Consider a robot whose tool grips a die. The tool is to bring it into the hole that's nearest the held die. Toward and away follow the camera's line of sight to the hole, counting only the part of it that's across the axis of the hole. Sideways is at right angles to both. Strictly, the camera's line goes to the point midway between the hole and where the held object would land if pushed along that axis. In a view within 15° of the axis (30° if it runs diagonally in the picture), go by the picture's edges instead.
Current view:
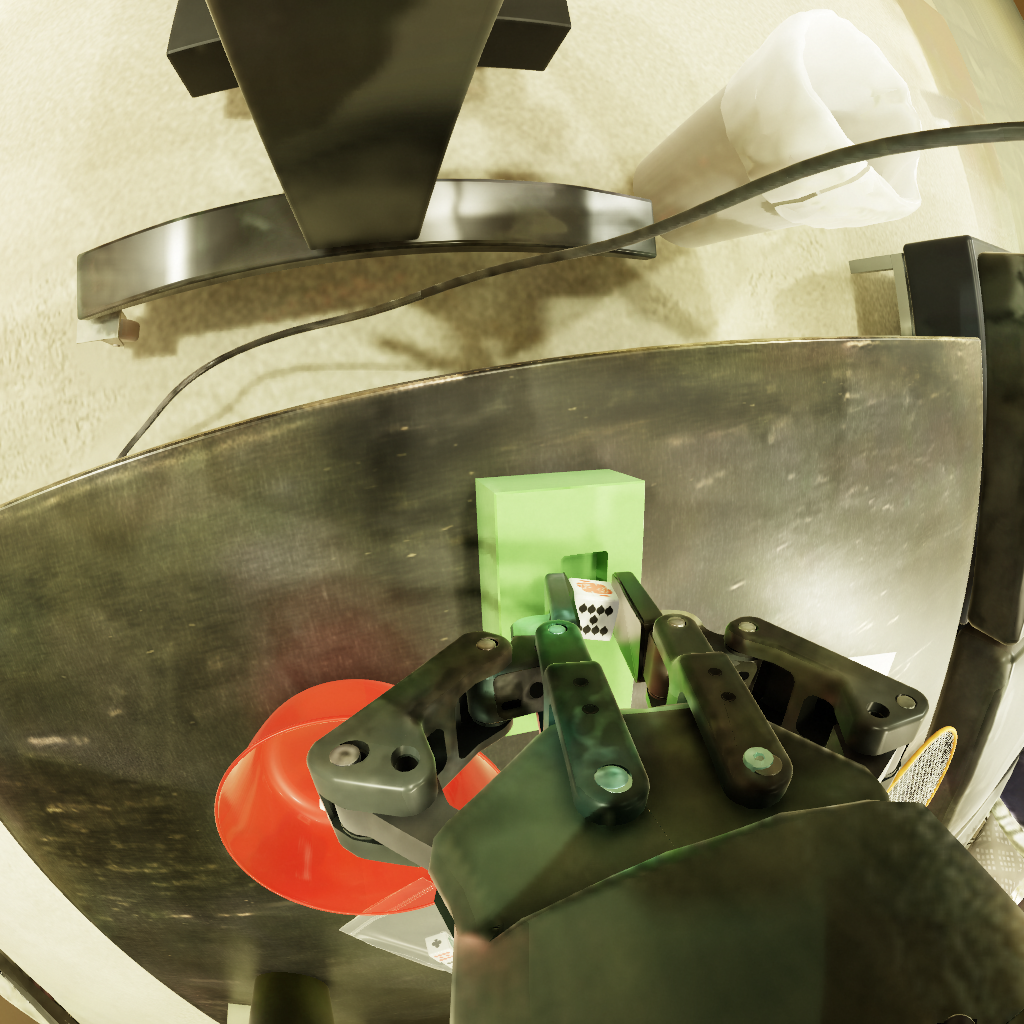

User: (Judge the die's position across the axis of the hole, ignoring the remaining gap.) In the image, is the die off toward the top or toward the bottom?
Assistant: Bottom
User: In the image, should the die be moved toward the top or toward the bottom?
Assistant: Top
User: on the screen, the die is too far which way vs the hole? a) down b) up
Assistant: a
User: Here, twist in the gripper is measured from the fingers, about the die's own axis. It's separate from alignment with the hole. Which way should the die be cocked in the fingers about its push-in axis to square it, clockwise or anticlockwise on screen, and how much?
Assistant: anticlockwise, 8°
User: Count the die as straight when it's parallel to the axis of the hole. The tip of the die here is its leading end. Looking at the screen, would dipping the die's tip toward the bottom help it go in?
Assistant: Yes
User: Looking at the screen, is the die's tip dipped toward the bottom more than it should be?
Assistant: No
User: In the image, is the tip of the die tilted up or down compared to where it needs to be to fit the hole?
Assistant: up
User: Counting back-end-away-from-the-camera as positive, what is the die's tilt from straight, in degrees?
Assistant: -8 degrees
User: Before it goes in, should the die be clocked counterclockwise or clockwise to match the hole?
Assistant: counterclockwise
